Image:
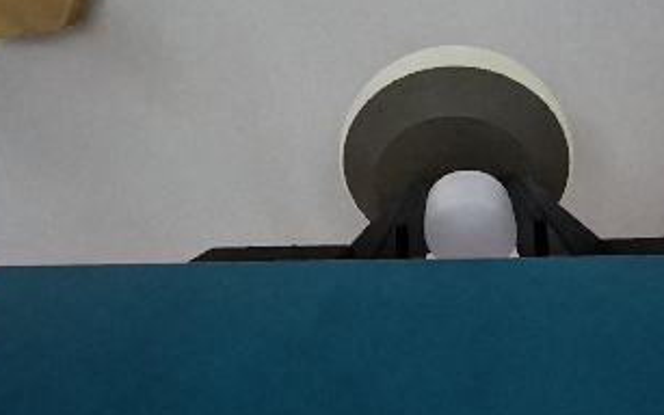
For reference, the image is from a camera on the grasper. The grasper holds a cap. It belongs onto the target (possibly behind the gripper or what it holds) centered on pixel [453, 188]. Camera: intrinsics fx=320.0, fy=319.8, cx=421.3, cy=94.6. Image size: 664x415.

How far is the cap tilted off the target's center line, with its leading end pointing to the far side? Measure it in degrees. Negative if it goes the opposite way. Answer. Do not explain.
5
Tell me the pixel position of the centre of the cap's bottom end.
(468, 206)
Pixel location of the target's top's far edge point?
(457, 250)
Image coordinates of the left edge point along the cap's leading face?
(426, 206)
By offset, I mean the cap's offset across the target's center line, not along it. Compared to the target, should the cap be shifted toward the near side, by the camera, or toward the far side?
Toward the far side, 4.9 mm.
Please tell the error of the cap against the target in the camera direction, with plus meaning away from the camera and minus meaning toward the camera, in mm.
-4.9 mm
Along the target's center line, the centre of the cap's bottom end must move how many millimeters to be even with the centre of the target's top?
16.5 mm
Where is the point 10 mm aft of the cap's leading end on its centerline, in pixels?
(469, 224)
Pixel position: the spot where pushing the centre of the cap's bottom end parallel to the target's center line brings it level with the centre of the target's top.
(465, 179)
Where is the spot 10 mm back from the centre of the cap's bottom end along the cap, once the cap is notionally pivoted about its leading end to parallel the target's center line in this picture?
(469, 226)
